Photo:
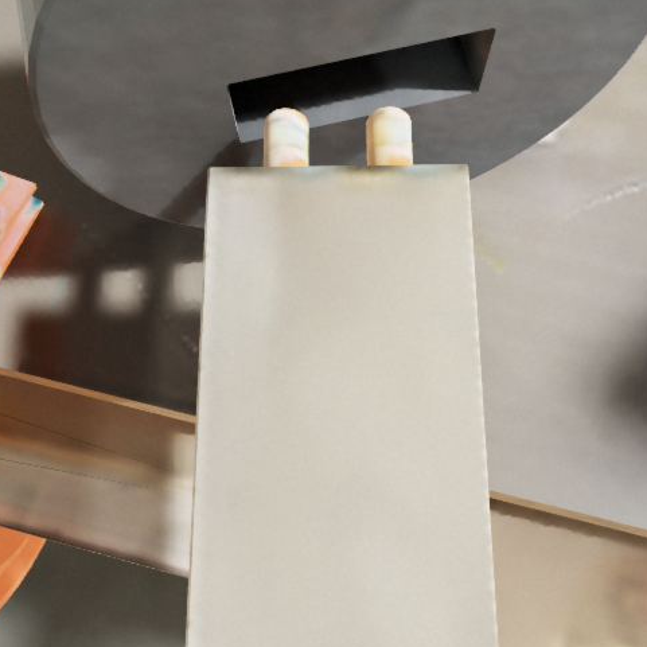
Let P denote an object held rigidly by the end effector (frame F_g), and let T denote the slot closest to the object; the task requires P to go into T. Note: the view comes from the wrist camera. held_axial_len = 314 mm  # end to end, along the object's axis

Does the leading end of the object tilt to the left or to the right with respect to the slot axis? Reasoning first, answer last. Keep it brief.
Leading end at [337, 117]
50 mm back along its center line: [339, 372]
If it were straight, that would be at [404, 364]
The difference has a component of 64.3 px to the left
At about 5.79 px/mm, that's 64.3 / 5.79 = 11.1 mm
Its back end leans asin(11.1 / 50) = 13° that way, so its leading end points to the right
Answer: Right
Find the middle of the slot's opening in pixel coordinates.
[361, 88]
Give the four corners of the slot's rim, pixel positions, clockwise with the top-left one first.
[225, 84], [496, 27], [478, 91], [240, 143]
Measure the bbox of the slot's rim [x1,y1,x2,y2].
[225, 27, 496, 143]
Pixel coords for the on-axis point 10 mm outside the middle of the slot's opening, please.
[374, 132]
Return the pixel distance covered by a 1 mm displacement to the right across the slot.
5.2
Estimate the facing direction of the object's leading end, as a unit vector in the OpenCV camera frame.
[0.00, -0.96, 0.28]
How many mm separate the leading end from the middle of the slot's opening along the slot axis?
4.9 mm
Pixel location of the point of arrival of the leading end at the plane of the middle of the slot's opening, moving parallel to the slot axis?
[331, 95]
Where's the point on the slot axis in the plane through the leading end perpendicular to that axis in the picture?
[367, 110]
